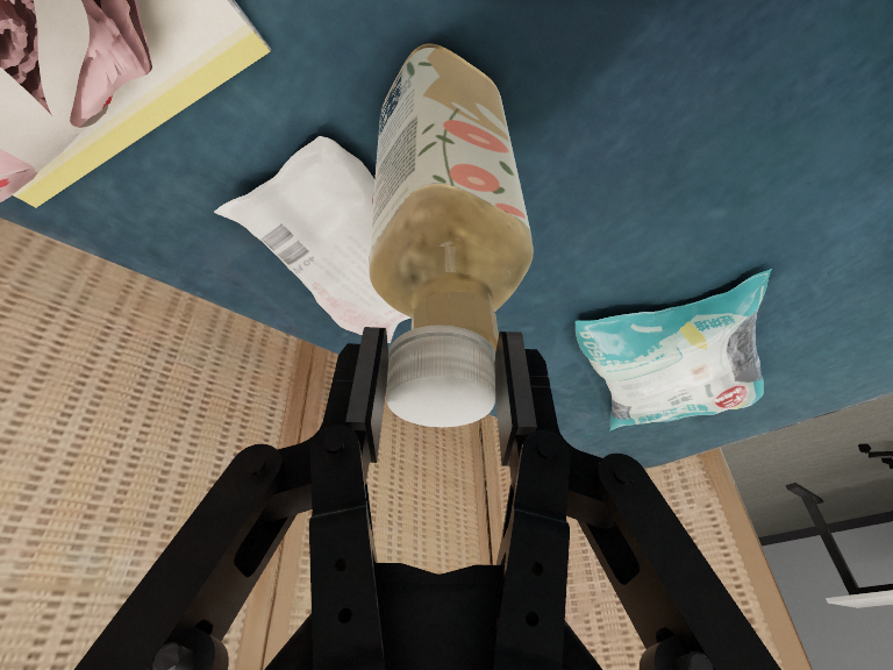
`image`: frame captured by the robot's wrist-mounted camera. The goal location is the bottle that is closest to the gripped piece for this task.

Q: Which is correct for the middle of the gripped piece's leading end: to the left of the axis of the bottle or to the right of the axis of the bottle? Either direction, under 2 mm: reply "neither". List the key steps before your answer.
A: Leading end at [441, 357], bottle at [455, 352]
Gap along the axis ≈ 3.7 mm
Pushed straight on, it lands at [441, 349]
Its miss has a component of 14.1 px left
Scale that way ≈ 2.77 px/mm
Offset = 14.1 / 2.77 = 5.1 mm
Answer: left

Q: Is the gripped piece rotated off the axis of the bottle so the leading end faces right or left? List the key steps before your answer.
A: Leading end at [441, 357]
10 mm back along its center line: [441, 382]
If it were straight, that would be at [442, 382]
The difference has a component of 1.5 px left
At about 2.93 px/mm, that's 1.5 / 2.93 = 0.5 mm
Its back end leans asin(0.5 / 10) = 3° that way, so its leading end points right
Answer: right

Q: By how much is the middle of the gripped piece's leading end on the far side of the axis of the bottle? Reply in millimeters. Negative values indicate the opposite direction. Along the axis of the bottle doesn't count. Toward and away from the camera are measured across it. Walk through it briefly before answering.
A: Leading end at [441, 357], bottle at [455, 352]
Gap along the axis ≈ 3.7 mm
Pushed straight on, it lands at [441, 349]
Its miss has a component of 4.0 px to the near side
Scale that way ≈ 1.57 px/mm
Offset = 4.0 / 1.57 = 2.5 mm
Answer: -2.5
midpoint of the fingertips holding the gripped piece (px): [441, 360]
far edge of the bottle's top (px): [456, 375]
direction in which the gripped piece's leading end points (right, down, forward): [0.01, -0.80, 0.60]
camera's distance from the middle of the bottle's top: 16.7 cm
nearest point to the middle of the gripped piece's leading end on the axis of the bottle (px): [456, 360]
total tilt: 3°
